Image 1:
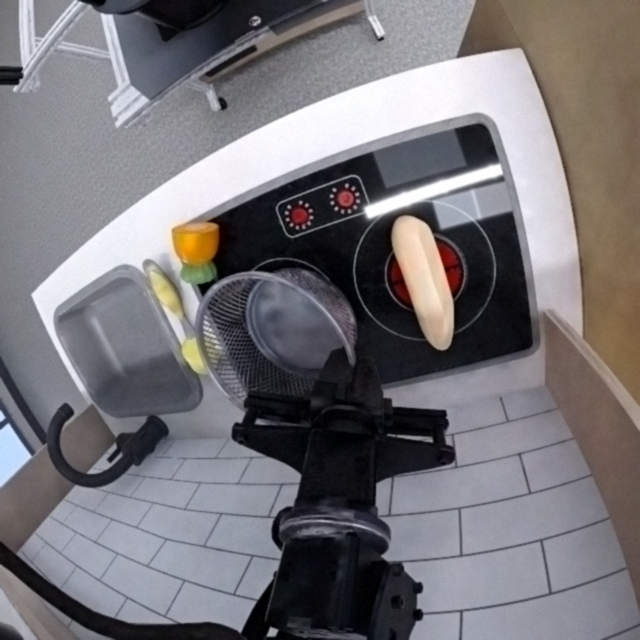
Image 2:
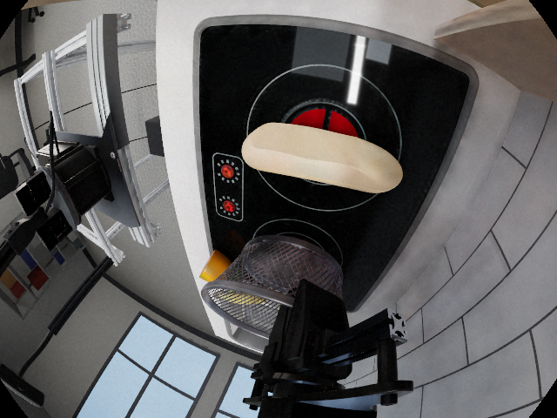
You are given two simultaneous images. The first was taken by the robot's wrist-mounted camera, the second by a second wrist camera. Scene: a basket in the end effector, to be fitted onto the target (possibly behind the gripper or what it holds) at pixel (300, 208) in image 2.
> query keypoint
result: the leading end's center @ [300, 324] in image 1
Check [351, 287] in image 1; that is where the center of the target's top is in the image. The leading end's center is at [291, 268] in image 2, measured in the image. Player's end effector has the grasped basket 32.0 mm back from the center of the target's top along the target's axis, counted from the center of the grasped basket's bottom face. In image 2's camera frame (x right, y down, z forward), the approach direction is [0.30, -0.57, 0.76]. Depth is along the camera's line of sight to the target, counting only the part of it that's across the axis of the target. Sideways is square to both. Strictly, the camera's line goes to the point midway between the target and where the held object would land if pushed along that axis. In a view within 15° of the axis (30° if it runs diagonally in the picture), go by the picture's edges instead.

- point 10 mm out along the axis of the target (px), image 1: [350, 291]
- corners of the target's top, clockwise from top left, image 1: [175, 237], [485, 118], [533, 349], [256, 406]
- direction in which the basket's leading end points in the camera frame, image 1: [0.35, -0.43, 0.83]
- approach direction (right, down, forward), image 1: [0.23, -0.40, 0.89]
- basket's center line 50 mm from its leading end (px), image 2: [271, 325]
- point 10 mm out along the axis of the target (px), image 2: [297, 216]
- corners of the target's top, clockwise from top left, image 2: [199, 27], [473, 77], [352, 312], [215, 269]
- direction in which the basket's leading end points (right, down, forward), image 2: [0.32, -0.67, 0.67]
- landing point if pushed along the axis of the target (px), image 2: [301, 242]
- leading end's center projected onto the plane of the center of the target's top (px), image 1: [311, 307]

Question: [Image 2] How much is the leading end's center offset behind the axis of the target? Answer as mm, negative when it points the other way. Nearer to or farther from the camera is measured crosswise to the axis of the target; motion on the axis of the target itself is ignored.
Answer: 35.8

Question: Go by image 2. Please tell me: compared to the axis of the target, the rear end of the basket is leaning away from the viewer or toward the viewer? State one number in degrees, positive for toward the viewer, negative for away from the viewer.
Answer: -8
